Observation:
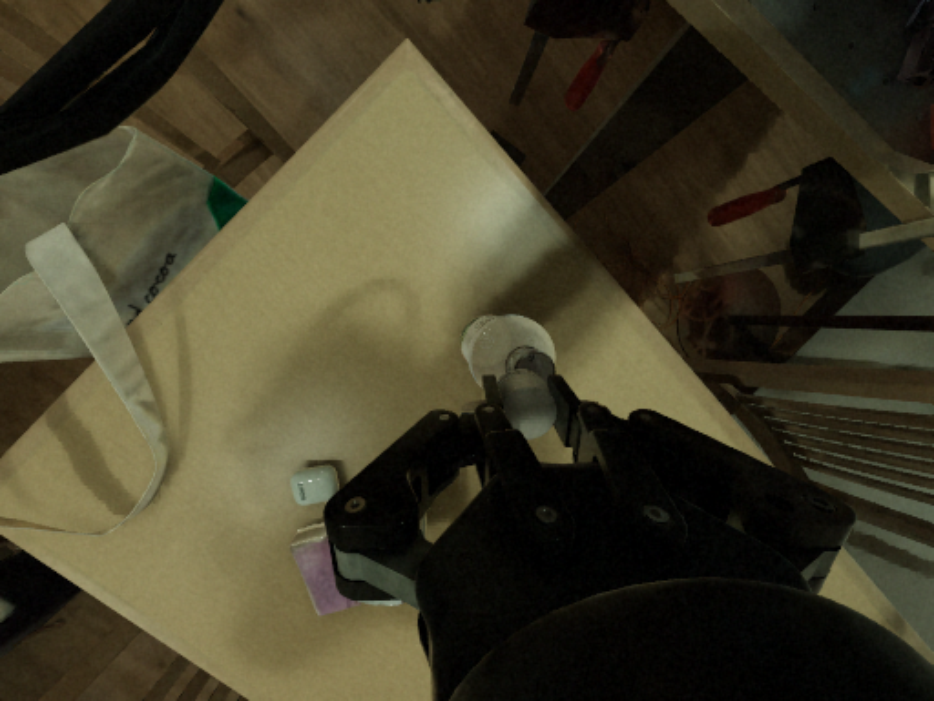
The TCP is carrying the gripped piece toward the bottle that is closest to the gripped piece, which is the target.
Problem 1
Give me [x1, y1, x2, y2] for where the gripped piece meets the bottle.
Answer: [400, 300, 590, 490]
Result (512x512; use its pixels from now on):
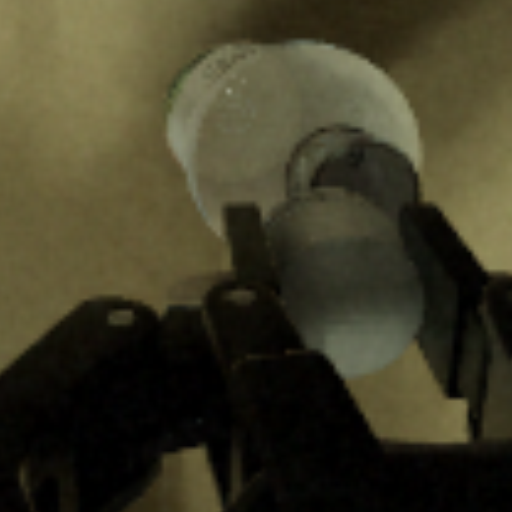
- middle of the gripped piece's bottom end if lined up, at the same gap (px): (371, 201)
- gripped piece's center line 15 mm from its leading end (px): (337, 290)
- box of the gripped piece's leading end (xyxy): [248, 187, 399, 329]
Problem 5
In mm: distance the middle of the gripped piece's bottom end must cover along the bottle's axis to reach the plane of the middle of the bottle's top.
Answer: Hard to tell from this far: about 0 to 8 mm. A closer look would help.
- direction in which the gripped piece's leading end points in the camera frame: [-0.01, -0.25, 0.97]
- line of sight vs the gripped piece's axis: 25.0°
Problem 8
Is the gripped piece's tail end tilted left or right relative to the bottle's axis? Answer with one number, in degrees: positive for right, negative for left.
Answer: -4.1
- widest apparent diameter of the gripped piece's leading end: 153 px
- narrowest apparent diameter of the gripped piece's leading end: 140 px
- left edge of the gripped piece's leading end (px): (247, 259)
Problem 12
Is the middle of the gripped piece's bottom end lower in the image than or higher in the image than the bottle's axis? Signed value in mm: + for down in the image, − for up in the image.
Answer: 12.6
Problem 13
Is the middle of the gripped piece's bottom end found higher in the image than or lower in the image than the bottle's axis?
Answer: lower
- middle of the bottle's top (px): (365, 197)
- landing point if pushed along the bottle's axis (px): (318, 254)
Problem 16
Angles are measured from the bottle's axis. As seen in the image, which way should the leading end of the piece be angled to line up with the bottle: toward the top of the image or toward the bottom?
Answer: bottom
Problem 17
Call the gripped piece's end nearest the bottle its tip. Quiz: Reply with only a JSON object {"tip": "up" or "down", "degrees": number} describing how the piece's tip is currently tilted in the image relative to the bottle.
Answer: {"tip": "up", "degrees": 7.4}
